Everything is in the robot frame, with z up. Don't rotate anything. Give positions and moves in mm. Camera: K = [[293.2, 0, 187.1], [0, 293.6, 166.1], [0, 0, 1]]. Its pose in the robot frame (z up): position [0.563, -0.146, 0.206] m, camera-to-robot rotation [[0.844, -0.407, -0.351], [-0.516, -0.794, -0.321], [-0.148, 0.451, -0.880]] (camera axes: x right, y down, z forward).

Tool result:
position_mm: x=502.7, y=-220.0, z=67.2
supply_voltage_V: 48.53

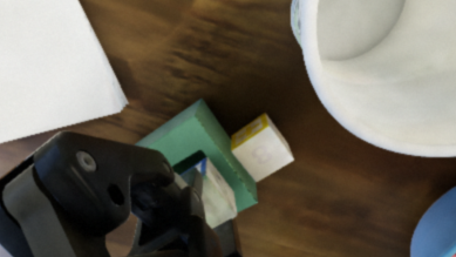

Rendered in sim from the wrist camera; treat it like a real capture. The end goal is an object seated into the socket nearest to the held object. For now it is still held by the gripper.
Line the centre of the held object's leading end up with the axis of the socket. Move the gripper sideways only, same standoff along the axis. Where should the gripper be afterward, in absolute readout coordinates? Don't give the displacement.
x=498.6, y=-216.6, z=67.2

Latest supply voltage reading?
48.53 V
